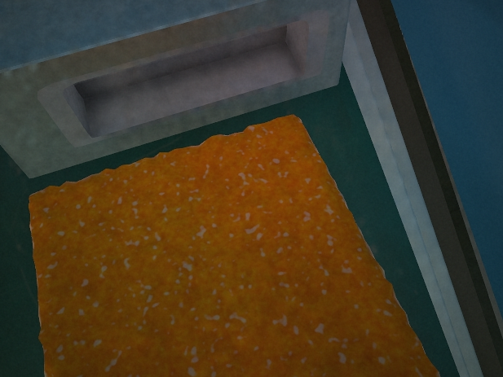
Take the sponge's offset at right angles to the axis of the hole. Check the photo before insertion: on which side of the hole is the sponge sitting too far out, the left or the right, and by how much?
The left, 13.5 mm
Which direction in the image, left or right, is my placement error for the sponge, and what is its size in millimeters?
Left, 13.5 mm
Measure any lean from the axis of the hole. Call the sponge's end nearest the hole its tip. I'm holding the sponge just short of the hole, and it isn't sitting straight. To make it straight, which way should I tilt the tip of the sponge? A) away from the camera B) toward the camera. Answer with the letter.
B
